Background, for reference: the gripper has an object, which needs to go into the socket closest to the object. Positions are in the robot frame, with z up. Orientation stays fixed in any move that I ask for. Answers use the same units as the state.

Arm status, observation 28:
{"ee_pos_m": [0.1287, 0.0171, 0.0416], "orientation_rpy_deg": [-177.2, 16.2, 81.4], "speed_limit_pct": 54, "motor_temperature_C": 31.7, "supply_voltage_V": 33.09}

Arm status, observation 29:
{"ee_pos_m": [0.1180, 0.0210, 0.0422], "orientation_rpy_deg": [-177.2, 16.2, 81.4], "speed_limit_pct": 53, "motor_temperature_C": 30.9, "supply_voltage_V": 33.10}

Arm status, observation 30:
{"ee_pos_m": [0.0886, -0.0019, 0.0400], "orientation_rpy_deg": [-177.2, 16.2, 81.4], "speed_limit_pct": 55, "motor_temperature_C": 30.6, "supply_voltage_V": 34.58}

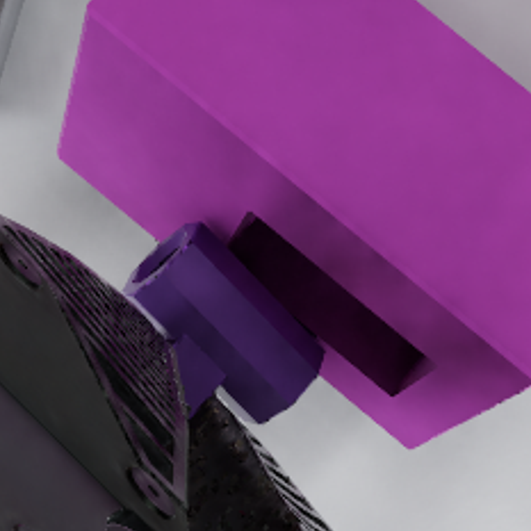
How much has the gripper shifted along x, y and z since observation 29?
[-0.0294, -0.0229, -0.0022]
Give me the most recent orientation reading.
[-177.2, 16.2, 81.4]
